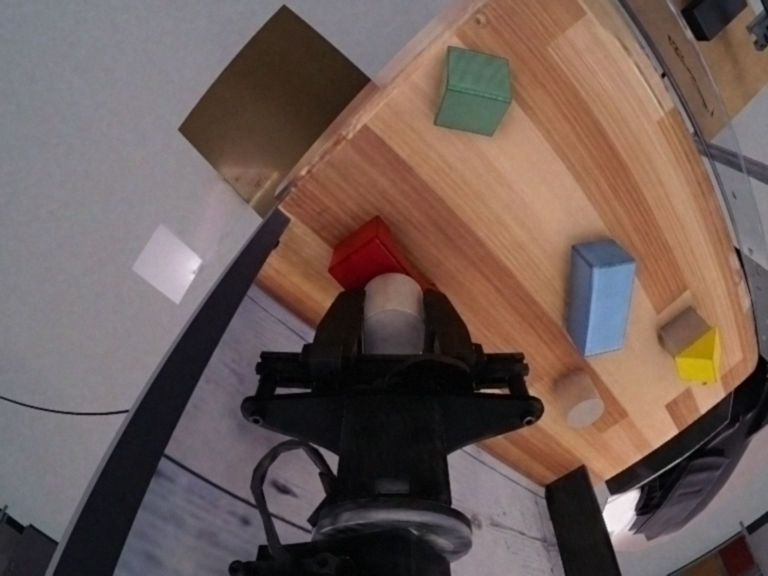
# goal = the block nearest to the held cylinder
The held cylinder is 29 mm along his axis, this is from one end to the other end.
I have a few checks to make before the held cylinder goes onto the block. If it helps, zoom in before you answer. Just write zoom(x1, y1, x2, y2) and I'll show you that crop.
zoom(300, 160, 530, 390)
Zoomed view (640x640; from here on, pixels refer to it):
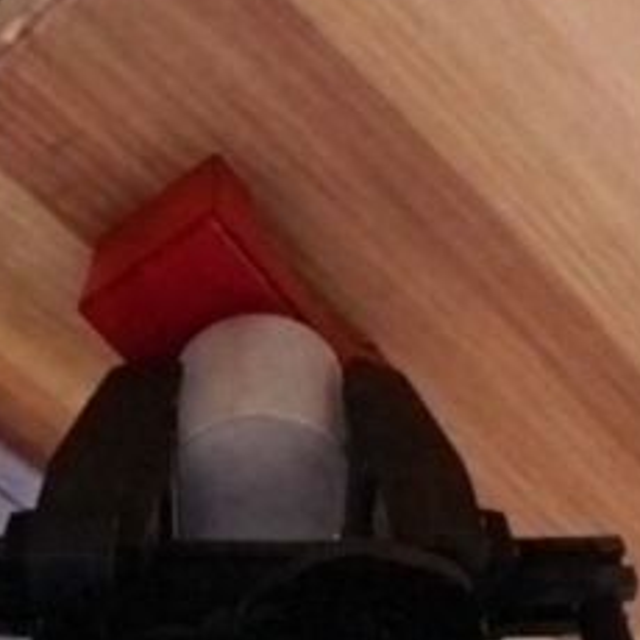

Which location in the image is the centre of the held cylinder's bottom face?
(258, 387)

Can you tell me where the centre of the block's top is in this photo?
(254, 389)

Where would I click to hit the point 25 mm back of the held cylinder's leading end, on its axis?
(258, 478)

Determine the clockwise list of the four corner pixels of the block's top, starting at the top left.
(72, 311), (213, 209), (421, 460), (288, 539)

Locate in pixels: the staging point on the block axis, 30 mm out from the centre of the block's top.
(255, 495)

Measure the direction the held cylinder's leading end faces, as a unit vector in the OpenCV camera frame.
[0.02, -0.51, 0.86]

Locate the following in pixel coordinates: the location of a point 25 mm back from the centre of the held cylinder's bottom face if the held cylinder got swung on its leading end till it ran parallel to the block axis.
(259, 475)

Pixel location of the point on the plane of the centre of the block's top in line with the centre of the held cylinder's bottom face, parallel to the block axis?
(258, 377)

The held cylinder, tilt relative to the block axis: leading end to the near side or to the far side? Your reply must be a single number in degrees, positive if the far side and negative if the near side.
-1

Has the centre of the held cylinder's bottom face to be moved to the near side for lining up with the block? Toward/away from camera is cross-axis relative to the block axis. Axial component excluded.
no

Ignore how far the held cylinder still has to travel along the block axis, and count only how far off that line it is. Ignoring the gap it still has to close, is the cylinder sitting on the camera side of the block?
Yes

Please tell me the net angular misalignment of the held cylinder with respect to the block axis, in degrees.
1 deg

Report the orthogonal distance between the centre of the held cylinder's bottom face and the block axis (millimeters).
2.4 mm
